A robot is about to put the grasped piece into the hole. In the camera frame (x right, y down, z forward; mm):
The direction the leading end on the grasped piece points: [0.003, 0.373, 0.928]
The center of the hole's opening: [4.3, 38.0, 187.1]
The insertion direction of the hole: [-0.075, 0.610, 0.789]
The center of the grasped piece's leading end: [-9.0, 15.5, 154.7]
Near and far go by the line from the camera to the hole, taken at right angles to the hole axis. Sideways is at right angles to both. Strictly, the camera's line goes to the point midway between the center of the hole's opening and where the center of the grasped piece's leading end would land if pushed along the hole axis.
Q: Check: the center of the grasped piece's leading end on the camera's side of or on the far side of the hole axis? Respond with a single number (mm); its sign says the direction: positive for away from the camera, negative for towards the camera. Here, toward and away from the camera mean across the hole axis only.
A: -4

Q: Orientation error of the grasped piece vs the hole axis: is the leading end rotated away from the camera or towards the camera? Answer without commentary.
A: Away

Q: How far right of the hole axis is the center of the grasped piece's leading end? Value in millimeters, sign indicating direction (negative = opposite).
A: -16

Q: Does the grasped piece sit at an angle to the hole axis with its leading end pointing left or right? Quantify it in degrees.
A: Right, 3°
